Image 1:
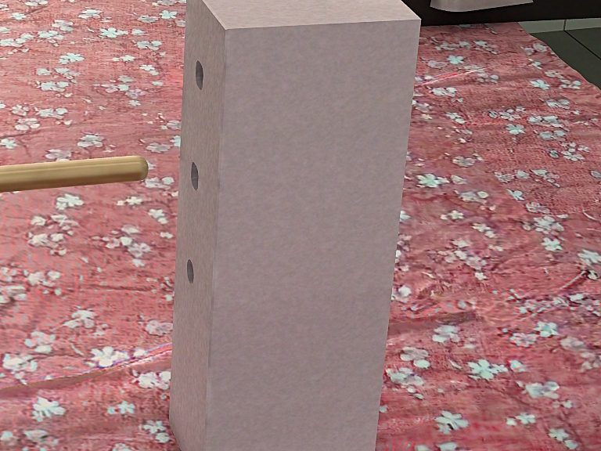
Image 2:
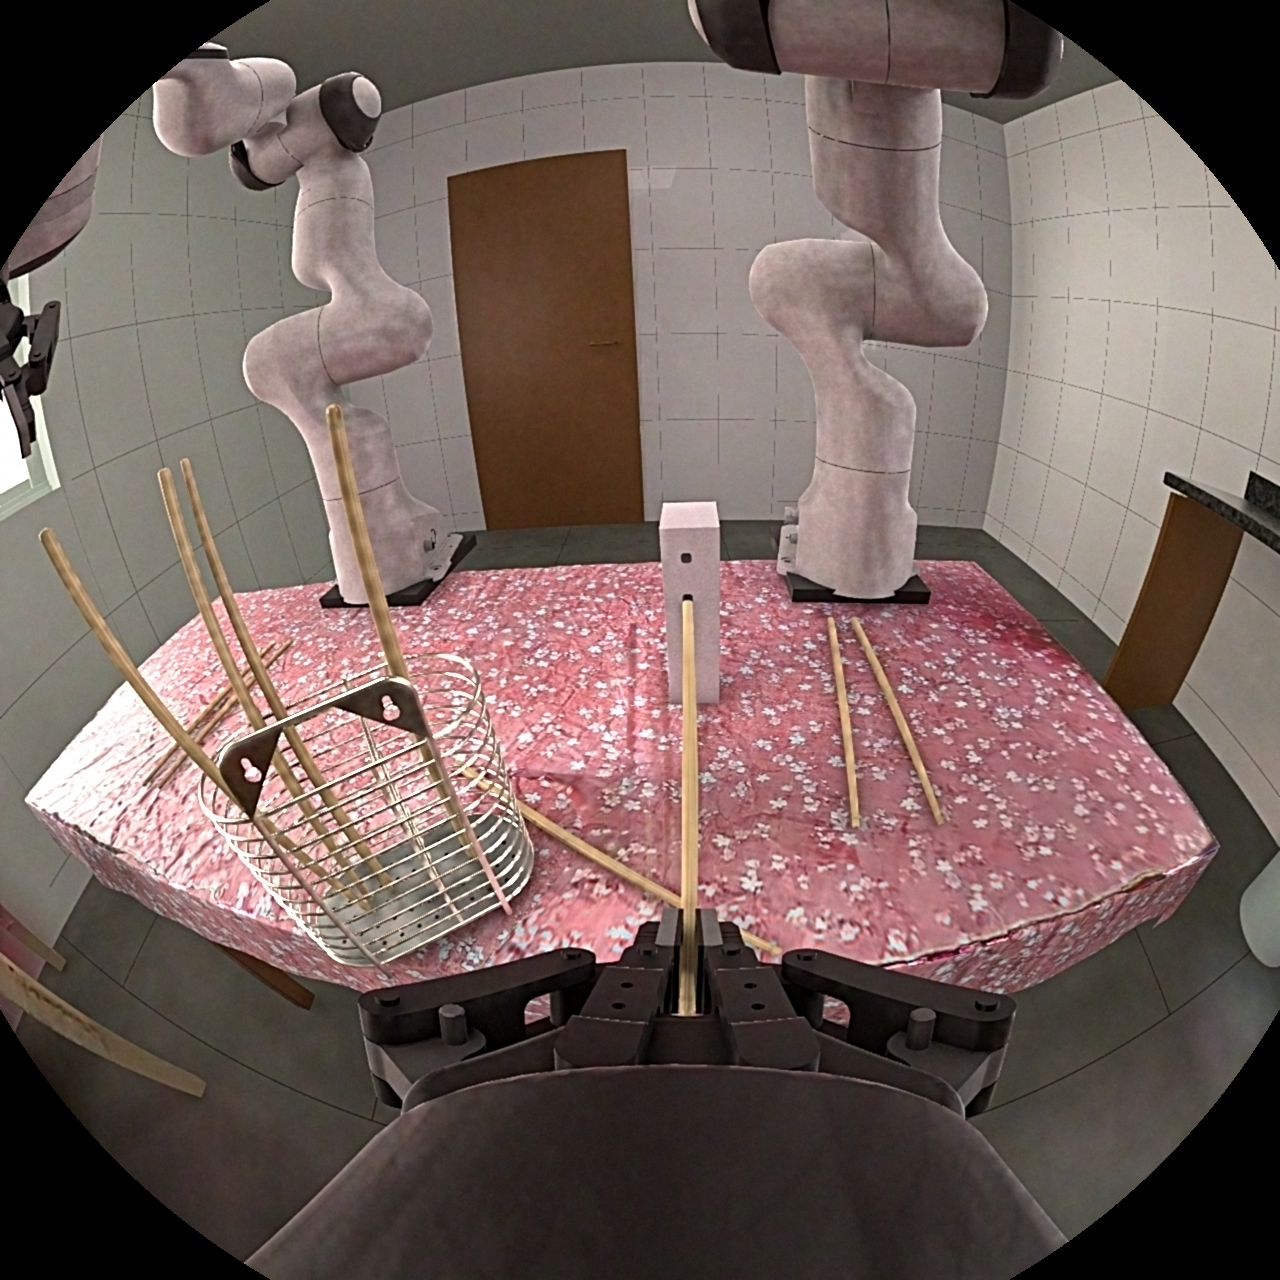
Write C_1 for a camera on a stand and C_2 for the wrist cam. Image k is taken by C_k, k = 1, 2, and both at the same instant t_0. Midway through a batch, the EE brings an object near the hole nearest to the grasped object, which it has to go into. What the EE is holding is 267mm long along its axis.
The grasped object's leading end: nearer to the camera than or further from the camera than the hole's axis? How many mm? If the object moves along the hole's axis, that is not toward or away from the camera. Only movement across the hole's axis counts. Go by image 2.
4.3 mm nearer
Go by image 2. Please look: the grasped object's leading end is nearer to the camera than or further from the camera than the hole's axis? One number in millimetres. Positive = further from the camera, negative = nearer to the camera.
-4.3
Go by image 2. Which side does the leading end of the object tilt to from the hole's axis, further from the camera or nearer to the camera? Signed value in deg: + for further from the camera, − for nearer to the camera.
0
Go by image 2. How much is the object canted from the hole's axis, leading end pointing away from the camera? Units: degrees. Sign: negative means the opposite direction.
0
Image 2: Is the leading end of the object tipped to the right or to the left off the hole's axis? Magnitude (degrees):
1° left
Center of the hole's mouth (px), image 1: [194, 176]
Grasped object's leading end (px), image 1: [147, 167]
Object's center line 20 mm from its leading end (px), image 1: [79, 172]
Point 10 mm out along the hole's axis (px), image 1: [161, 179]
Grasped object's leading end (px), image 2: [687, 603]
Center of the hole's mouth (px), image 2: [687, 598]
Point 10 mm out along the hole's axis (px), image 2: [687, 605]
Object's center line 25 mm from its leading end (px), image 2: [688, 621]
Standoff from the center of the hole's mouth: 14.5 mm
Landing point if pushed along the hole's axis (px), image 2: [687, 593]
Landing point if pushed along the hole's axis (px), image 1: [195, 163]
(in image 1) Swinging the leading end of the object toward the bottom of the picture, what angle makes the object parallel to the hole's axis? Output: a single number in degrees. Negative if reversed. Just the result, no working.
0
